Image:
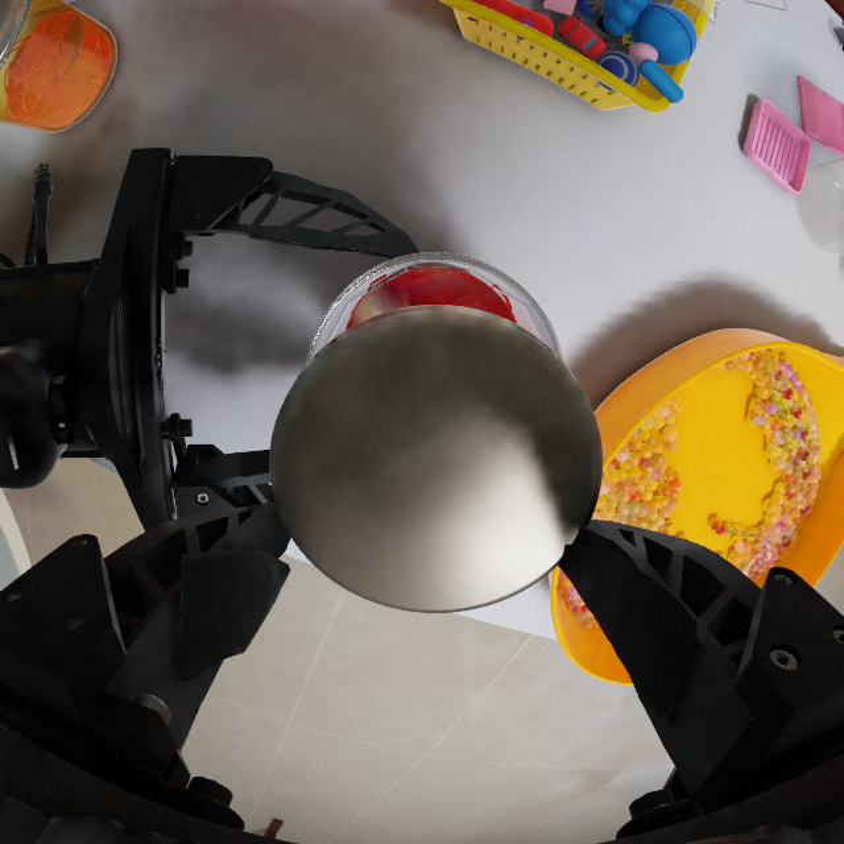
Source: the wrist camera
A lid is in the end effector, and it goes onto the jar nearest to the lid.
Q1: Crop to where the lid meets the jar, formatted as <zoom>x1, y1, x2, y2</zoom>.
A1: <zoom>190, 160, 680, 650</zoom>
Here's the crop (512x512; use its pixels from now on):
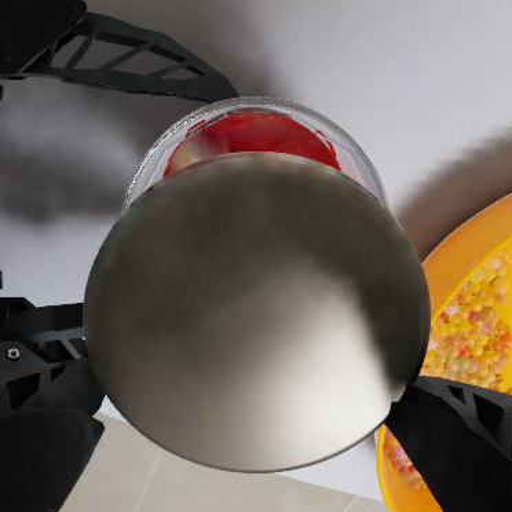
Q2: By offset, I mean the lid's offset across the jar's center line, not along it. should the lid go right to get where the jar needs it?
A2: yes
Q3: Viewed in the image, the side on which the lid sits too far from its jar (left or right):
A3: Left
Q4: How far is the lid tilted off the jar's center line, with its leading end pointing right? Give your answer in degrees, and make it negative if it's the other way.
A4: 1
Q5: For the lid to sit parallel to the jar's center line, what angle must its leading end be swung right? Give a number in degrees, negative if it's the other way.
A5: -1
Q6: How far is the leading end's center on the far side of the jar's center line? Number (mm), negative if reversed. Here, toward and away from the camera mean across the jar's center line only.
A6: 14.0
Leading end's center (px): (257, 326)
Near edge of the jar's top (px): (245, 99)
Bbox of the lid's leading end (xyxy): [90, 152, 423, 454]
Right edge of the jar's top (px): (393, 233)
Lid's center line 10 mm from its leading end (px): (257, 346)
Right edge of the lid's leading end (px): (423, 314)
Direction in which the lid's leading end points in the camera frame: [0.03, -0.34, 0.94]
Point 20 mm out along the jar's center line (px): (258, 264)
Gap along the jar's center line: 26.7 mm
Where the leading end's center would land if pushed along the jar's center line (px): (254, 287)
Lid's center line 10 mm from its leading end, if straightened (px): (258, 346)
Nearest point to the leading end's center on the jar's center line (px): (259, 273)
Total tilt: 1°
